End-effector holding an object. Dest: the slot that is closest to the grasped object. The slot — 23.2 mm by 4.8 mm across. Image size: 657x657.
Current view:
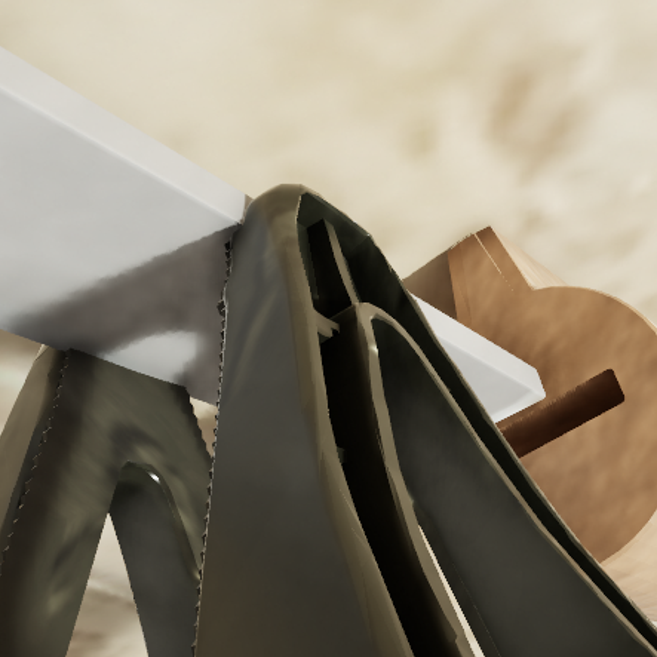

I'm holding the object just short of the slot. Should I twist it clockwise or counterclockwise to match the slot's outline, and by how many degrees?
Counterclockwise, 2 degrees.
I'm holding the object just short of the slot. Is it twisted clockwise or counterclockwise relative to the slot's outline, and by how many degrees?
Clockwise, 2 degrees.
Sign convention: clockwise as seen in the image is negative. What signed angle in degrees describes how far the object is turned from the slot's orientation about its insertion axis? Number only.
-2
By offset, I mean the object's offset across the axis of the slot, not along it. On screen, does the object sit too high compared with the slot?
No
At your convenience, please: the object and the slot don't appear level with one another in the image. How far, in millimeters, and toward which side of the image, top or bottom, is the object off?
Toward the bottom, 3 mm
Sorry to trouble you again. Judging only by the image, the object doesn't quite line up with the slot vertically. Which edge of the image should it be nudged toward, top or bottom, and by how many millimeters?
Top, 3 mm
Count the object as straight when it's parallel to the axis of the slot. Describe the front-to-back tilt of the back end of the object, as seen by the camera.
Leaning toward the camera
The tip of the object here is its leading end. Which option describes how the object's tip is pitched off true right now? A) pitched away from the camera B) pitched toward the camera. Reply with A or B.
A
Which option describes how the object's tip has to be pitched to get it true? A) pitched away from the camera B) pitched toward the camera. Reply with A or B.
B
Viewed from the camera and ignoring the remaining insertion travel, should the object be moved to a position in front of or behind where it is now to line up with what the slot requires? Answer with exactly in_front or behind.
in_front
